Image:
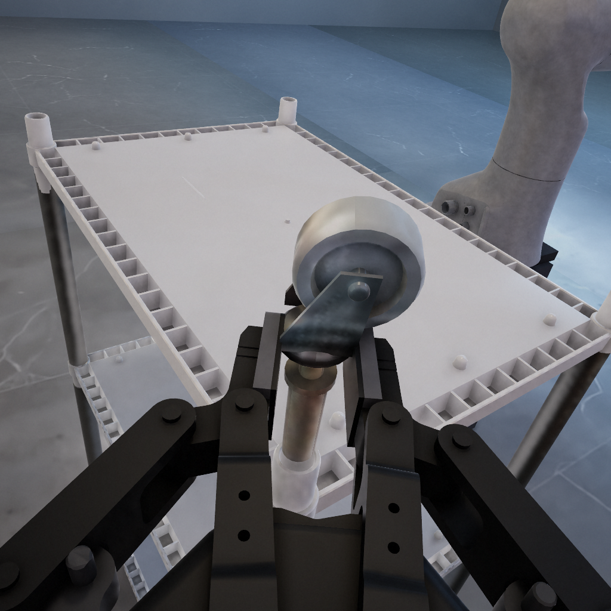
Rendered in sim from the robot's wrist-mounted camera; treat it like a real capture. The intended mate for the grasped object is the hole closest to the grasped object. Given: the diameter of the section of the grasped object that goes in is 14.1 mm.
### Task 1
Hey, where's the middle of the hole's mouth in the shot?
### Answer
(297, 455)
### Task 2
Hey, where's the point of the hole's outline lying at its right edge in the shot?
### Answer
(315, 459)
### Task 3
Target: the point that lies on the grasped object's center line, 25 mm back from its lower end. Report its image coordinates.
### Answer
(305, 416)
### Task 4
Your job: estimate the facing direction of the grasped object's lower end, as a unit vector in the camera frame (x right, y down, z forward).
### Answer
[-0.13, 0.73, 0.67]
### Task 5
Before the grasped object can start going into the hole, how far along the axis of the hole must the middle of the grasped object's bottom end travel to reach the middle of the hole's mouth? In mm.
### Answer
2 mm
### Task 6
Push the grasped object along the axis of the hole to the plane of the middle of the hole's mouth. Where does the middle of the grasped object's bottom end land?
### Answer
(297, 454)
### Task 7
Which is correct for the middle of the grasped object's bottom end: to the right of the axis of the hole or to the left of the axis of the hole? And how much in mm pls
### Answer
0 mm
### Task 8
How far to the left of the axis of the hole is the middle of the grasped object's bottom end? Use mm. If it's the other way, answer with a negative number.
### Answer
0
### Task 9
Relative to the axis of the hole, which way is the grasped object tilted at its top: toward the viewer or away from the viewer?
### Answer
toward
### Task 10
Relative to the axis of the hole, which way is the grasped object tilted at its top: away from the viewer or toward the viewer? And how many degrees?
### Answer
6° toward
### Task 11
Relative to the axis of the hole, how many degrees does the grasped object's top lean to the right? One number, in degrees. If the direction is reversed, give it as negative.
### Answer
1
